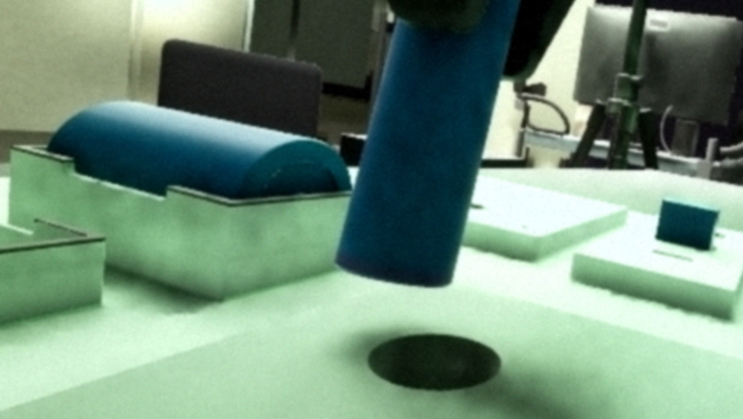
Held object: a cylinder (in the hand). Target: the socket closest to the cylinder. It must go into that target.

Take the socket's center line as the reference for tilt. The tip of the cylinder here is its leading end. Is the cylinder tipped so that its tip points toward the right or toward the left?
Its tip points toward the left.
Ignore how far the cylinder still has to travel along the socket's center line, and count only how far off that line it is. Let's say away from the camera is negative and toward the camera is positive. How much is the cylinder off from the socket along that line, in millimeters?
-9.2 mm
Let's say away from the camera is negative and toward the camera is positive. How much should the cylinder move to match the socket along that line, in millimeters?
+9.2 mm
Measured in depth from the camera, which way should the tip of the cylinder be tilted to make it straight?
Away from the camera
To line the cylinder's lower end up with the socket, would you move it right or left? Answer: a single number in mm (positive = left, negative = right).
-7.0
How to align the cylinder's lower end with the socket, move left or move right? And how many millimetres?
right, 7.0 mm
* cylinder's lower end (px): (394, 275)
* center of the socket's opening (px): (437, 358)
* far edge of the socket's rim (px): (437, 333)
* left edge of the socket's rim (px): (368, 356)
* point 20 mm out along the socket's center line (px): (457, 212)
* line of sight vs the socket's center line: 65.2 deg
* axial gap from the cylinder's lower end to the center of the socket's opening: 8.1 mm
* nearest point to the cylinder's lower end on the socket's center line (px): (445, 300)
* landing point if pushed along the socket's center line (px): (387, 329)
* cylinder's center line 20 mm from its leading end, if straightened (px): (412, 137)
